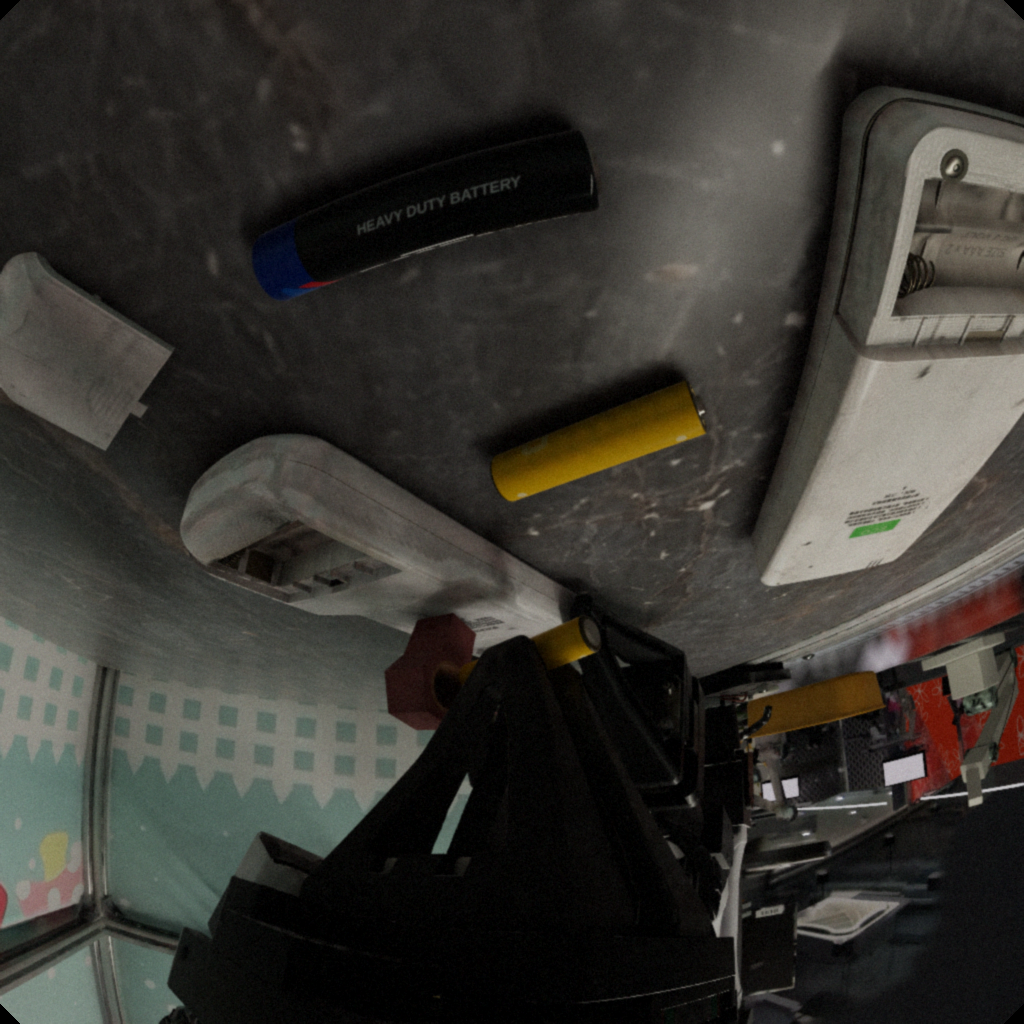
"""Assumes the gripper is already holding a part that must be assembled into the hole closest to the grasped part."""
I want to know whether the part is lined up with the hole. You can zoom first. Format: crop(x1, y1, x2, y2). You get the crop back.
crop(370, 560, 590, 780)
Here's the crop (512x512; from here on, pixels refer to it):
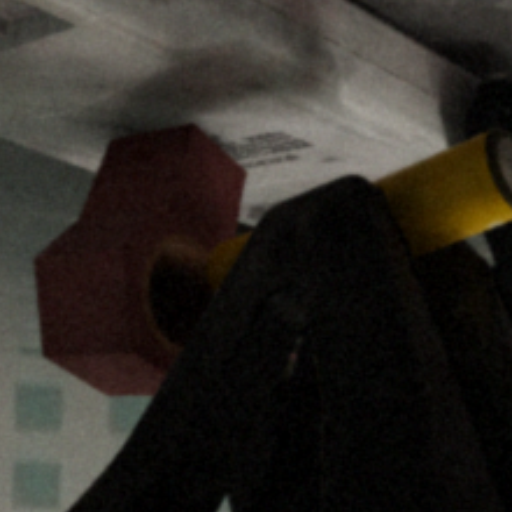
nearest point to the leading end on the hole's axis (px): (203, 294)
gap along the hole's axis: 3 mm
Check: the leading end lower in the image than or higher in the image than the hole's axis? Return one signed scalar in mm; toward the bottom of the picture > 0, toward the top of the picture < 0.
-1
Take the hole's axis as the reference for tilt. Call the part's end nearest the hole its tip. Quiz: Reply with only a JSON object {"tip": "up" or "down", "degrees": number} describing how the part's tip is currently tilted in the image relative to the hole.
{"tip": "down", "degrees": 11}
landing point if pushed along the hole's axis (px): (207, 285)
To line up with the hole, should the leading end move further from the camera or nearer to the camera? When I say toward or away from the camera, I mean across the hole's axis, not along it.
nearer
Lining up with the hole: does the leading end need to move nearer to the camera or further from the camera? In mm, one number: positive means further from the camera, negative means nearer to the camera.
-5
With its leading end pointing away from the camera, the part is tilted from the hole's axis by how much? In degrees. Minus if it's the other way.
3
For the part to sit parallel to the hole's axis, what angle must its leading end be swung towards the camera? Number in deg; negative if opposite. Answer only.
3
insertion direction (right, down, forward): [-0.84, 0.28, 0.46]
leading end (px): (226, 283)
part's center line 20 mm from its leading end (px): (350, 236)
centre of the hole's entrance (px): (184, 296)
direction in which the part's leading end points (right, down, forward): [-0.78, 0.46, 0.43]
